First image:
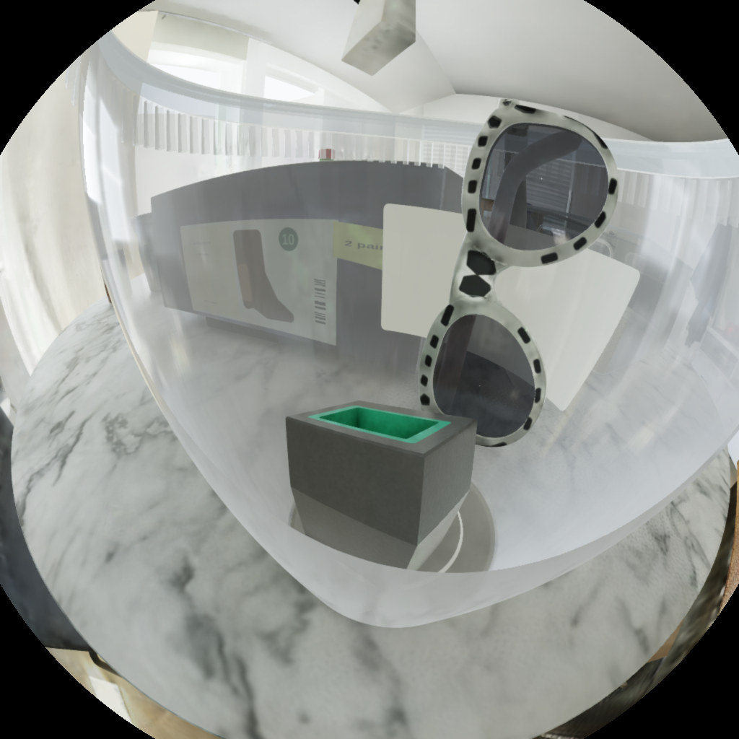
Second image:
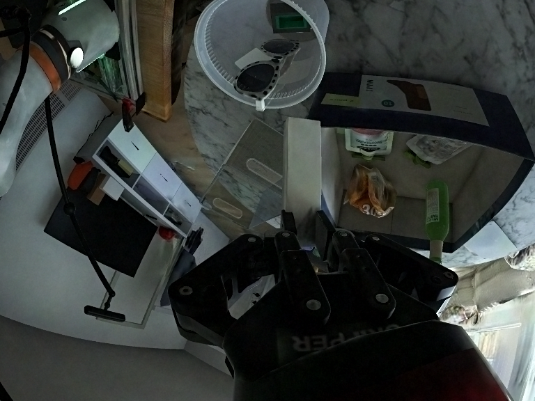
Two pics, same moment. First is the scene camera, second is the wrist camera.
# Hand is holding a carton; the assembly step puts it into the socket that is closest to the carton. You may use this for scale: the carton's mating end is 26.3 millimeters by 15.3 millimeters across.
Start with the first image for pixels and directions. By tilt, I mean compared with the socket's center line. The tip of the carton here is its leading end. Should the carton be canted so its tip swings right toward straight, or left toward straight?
Right
